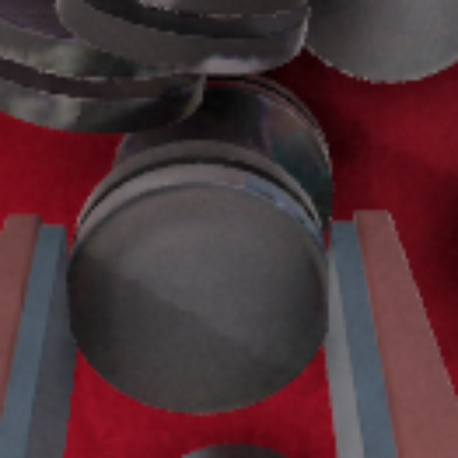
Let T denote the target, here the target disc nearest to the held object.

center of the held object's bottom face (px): (198, 255)
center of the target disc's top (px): (220, 197)
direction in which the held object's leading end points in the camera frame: [-0.06, -0.44, 0.90]
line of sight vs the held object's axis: 28°
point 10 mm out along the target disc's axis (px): (217, 219)
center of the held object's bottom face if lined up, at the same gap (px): (214, 244)
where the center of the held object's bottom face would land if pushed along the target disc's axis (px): (206, 207)
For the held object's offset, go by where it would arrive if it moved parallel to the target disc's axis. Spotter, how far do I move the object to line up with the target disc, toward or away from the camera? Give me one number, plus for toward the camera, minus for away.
+2 mm
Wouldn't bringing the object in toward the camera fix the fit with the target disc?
Yes
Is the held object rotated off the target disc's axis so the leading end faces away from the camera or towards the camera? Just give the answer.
towards
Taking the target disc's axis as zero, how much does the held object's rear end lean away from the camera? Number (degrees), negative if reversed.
+6
